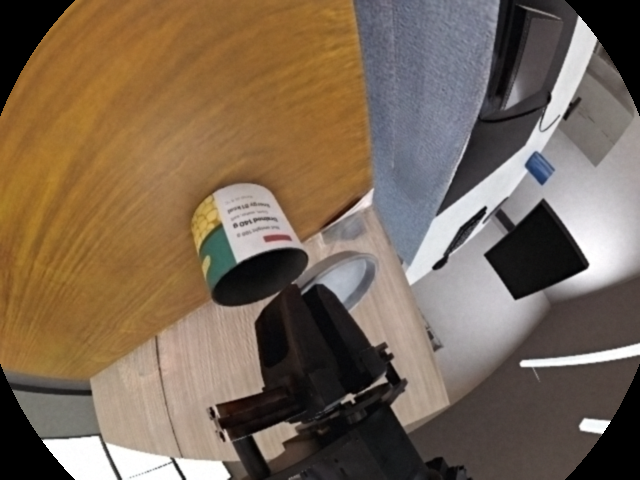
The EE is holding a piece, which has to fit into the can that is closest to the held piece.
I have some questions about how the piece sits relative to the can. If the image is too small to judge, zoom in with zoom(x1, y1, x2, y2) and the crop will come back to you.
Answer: zoom(70, 120, 400, 450)
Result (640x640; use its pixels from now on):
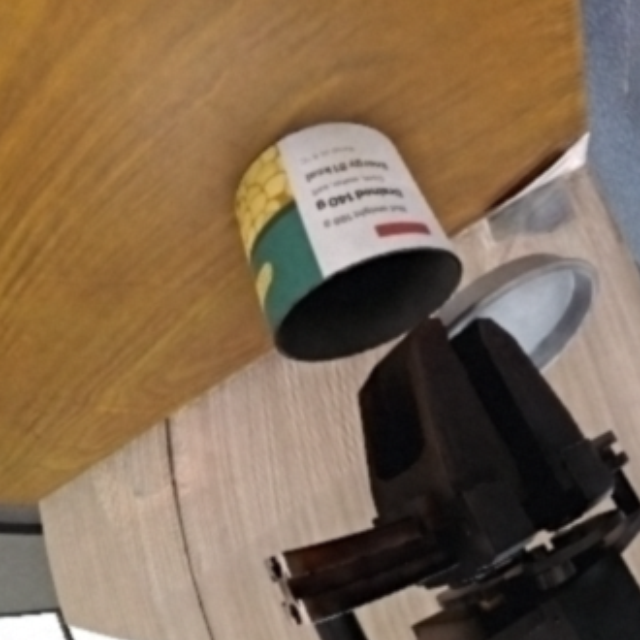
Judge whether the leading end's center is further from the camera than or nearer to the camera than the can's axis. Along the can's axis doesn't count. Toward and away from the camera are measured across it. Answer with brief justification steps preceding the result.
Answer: Leading end at (494, 331), can at (371, 312)
Gap along the axis ≈ 24.9 mm
Pushed straight in, it lands at (454, 264)
Its miss has a component of 4.5 px nearer to the camera
Scale that way ≈ 1.31 px/mm
Offset = 4.5 / 1.31 = 3.4 mm
Answer: Nearer
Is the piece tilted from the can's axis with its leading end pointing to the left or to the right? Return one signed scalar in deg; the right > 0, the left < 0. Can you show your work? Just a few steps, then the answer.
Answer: Leading end at (494, 331)
10 mm back along its center line: (514, 356)
If it were straight, that would be at (511, 360)
The difference has a component of 3.8 px to the right
At about 3.51 px/mm, that's 3.8 / 3.51 = 1.1 mm
Its back end leans asin(1.1 / 10) = 6° that way, so its leading end points to the left
Answer: -6
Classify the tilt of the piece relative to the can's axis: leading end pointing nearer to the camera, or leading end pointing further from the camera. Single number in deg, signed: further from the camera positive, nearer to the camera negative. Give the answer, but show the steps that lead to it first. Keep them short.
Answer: If it were straight, the piece would be seen about 76° from end-on
It's seen about 65° from end-on
Its back end leans 76 - 65 = 11° nearer to the camera, so its leading end points further from the camera
Answer: 11
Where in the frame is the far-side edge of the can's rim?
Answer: (394, 338)
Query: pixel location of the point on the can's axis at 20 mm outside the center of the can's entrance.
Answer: (398, 367)
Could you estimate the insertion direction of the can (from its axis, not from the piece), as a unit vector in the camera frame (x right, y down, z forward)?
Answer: [-0.48, -0.76, 0.43]
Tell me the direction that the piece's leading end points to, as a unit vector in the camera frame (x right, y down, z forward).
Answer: [-0.56, -0.59, 0.58]
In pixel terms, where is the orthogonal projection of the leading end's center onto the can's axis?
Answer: (405, 382)
